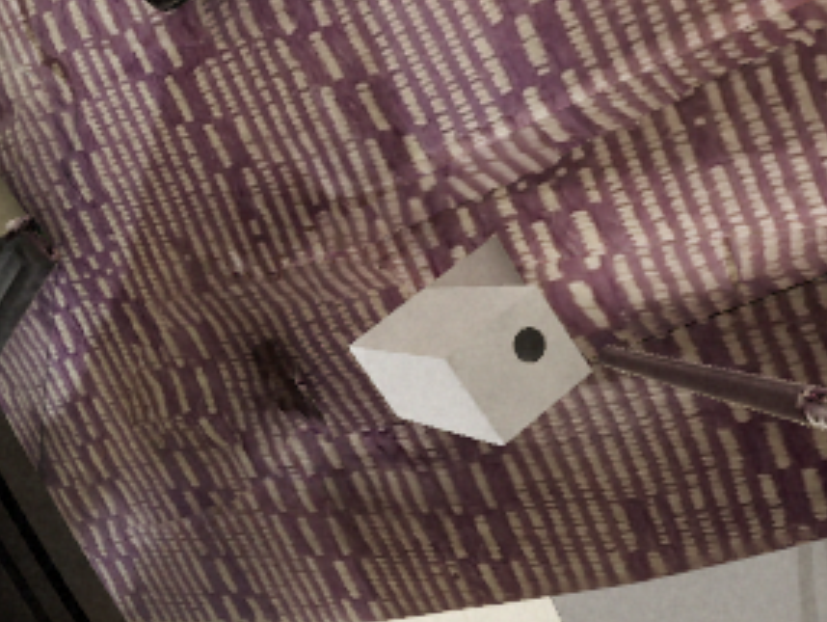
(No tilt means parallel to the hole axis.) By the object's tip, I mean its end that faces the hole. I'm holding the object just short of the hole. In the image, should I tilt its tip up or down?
Down
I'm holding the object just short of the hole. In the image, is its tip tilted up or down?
Up
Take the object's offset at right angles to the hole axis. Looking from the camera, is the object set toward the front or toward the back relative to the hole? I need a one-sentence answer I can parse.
It is set toward the back.
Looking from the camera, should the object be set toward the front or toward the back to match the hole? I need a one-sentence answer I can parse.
It should be set toward the front.
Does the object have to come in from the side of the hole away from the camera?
Yes
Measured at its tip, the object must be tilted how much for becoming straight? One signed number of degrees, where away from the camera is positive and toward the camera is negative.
+4°
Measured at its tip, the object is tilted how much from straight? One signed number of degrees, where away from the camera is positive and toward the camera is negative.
-4°
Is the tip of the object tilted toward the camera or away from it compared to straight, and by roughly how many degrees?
Toward the camera, 4°
